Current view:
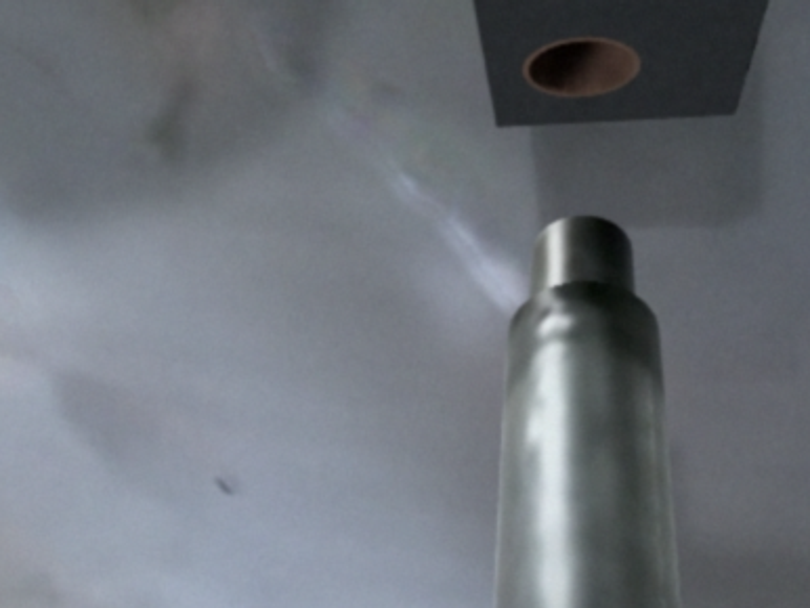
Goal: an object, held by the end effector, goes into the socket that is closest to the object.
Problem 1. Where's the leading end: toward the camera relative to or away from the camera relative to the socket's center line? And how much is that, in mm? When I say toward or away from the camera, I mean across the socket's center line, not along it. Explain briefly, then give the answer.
Leading end at (581,256), socket at (581,68)
Gap along the axis ≈ 32.8 mm
Pushed straight in, it lands at (580,64)
Its miss has a component of 4.6 px toward the camera
Scale that way ≈ 3.06 px/mm
Offset = 4.6 / 3.06 = 1.5 mm
Final answer: 1.5 mm toward
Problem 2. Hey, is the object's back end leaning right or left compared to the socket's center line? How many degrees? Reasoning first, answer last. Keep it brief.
Leading end at (581,256)
50 mm back along its center line: (584,502)
If it were straight, that would be at (582,565)
The difference has a component of 2.4 px right
At about 6.94 px/mm, that's 2.4 / 6.94 = 0.3 mm
Its back end leans asin(0.3 / 50) = 0° that way
Final answer: 0 degrees
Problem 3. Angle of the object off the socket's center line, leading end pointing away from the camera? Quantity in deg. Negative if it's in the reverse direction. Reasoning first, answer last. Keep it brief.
If it were straight, the object would be seen about 71° from end-on
It's seen about 40° from end-on
Its back end leans 71 - 40 = 31° toward the camera, so its leading end points away from the camera
Final answer: 31
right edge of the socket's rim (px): (634,65)
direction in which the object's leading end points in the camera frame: [0.07, -0.80, 0.60]
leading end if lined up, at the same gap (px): (582,259)
